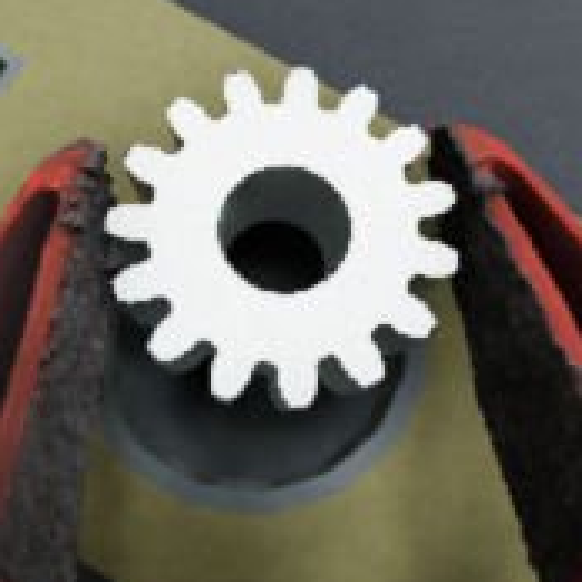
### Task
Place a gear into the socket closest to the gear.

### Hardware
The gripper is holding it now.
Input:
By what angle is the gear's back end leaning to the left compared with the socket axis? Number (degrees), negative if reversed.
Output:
-1

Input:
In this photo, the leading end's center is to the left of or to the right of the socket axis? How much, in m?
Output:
right, 0.003 m

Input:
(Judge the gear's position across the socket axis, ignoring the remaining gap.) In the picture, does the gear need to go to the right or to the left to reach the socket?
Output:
It needs to go to the left.

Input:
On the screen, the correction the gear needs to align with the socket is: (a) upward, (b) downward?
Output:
(b) downward

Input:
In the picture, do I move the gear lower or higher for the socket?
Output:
Move it lower in the picture.
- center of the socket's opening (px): (252, 339)
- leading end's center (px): (274, 268)
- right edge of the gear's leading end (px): (415, 262)
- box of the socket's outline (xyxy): [99, 193, 405, 488]
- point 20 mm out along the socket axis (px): (251, 324)

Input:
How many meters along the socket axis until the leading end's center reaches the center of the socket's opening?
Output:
Hard to tell when looking along the axis: roughly 0.000 to 0.005 m. A look from the side would settle it.
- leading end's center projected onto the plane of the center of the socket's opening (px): (274, 269)
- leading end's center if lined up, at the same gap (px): (252, 339)
